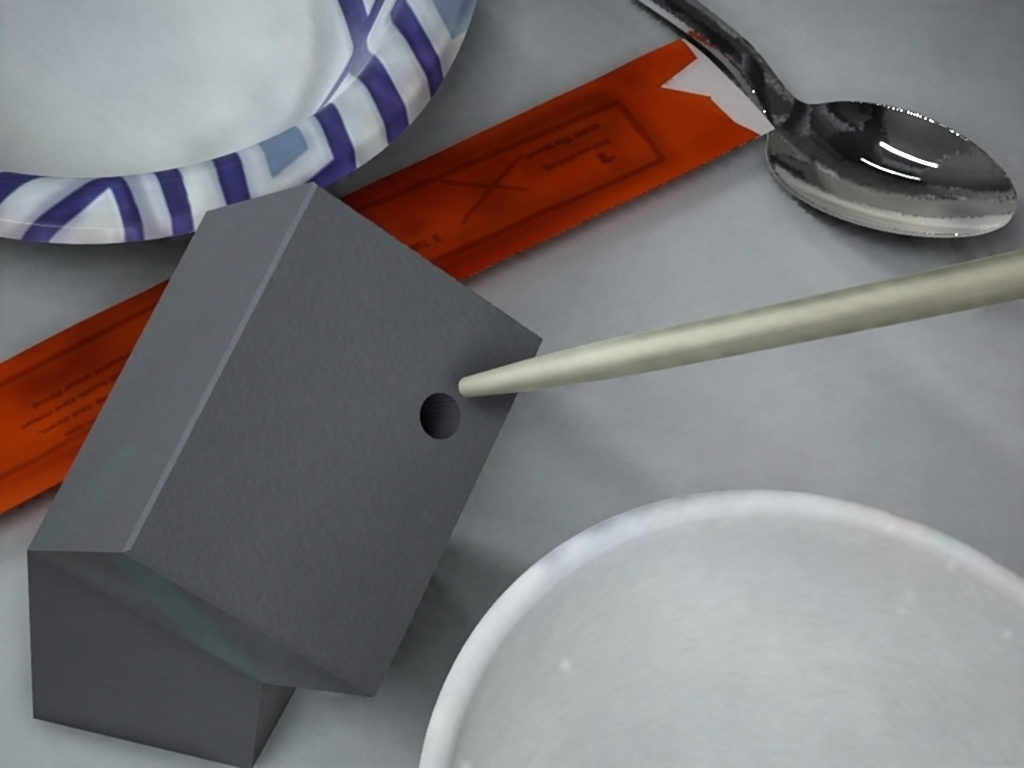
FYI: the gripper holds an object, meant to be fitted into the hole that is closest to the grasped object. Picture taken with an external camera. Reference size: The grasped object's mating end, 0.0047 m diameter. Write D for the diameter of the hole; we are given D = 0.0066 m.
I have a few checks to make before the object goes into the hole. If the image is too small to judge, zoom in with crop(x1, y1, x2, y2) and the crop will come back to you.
crop(350, 310, 540, 500)
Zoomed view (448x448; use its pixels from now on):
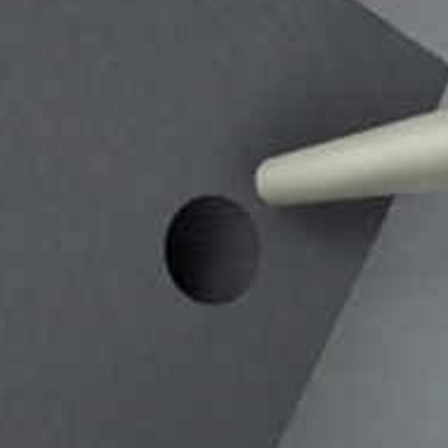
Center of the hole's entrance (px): (212, 250)
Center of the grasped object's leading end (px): (270, 183)
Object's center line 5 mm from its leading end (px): (320, 172)
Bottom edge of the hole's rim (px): (217, 305)
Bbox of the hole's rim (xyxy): [164, 195, 260, 305]
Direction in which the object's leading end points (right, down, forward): [-0.59, 0.13, 0.80]

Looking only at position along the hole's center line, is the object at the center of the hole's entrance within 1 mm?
No
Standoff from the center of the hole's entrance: 5.1 mm
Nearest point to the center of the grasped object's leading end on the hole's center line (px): (255, 246)
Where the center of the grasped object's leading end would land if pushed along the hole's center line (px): (227, 187)

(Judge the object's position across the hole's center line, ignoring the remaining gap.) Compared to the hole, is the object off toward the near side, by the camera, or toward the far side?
Toward the far side, 1.4 mm.

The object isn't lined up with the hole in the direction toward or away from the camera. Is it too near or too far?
Too far

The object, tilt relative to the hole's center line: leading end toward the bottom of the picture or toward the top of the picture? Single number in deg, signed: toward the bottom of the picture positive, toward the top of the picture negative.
4

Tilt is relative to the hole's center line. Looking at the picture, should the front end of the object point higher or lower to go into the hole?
higher

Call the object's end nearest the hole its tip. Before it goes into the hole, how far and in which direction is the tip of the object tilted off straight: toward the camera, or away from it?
6° toward the camera

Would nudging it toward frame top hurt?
Yes
